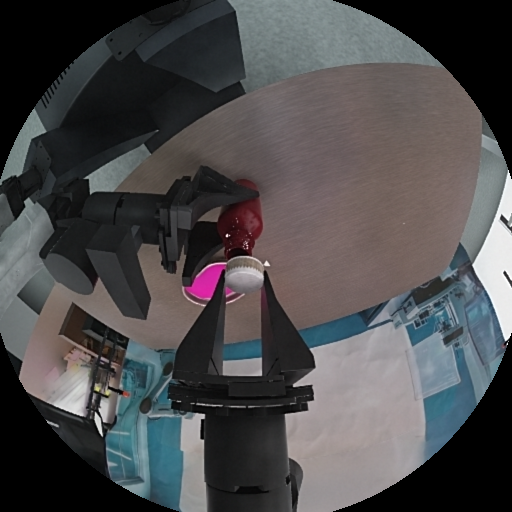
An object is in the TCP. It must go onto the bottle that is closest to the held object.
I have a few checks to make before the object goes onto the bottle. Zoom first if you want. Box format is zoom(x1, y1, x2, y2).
zoom(190, 210, 310, 330)
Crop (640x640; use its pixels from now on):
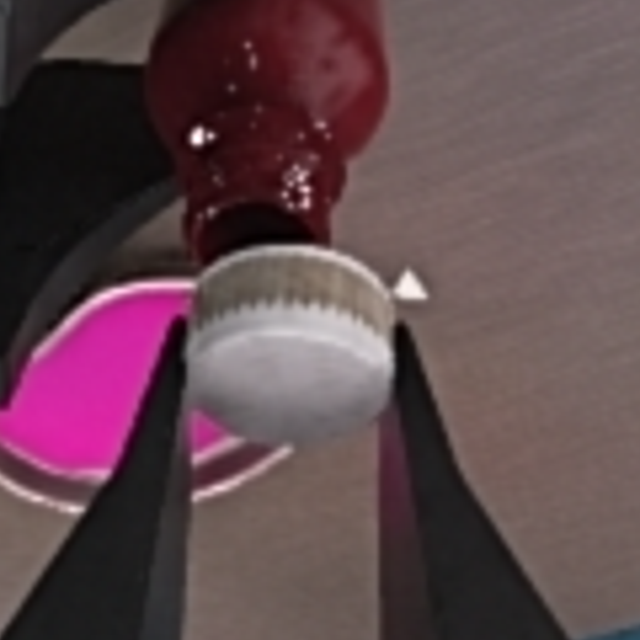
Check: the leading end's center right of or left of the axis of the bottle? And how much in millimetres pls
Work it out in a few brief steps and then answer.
Leading end at [289, 312], bottle at [255, 246]
Gap along the axis ≈ 28.5 mm
Pushed straight on, it lands at [293, 186]
Its miss has a component of 35.1 px right
Scale that way ≈ 5.73 px/mm
Offset = 35.1 / 5.73 = 6.1 mm
Answer: right, 6.1 mm
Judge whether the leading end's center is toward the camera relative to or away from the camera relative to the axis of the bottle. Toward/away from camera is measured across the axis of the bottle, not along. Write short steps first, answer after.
Leading end at [289, 312], bottle at [255, 246]
Gap along the axis ≈ 28.5 mm
Pushed straight on, it lands at [293, 186]
Its miss has a component of 62.0 px toward the camera
Scale that way ≈ 4.21 px/mm
Offset = 62.0 / 4.21 = 14.7 mm
Answer: toward
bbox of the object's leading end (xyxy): [188, 243, 391, 371]
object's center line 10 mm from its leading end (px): [287, 367]
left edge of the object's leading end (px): [188, 306]
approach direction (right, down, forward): [-0.02, -0.70, 0.71]
